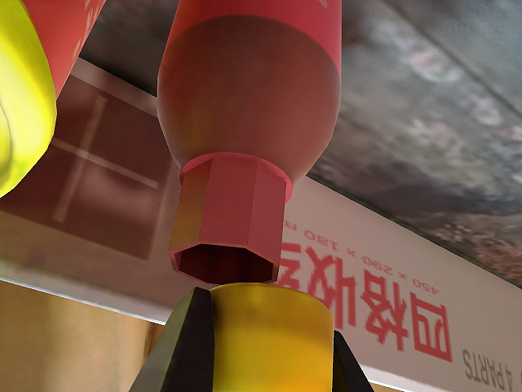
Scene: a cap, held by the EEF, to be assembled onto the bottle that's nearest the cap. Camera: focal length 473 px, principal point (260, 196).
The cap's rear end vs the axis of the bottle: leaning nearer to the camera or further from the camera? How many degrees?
0°

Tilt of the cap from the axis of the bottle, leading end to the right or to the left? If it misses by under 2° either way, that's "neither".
neither

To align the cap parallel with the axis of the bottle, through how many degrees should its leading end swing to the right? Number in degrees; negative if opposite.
-1

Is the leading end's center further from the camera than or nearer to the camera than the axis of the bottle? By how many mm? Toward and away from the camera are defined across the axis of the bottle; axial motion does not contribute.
5.6 mm further
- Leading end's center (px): (265, 306)
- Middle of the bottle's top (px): (224, 267)
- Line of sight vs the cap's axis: 71°
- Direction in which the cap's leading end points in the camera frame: [0.11, -0.84, 0.53]
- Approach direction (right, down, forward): [0.09, -0.84, 0.53]

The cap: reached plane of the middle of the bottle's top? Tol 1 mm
No
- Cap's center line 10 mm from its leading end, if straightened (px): (261, 346)
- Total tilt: 1°
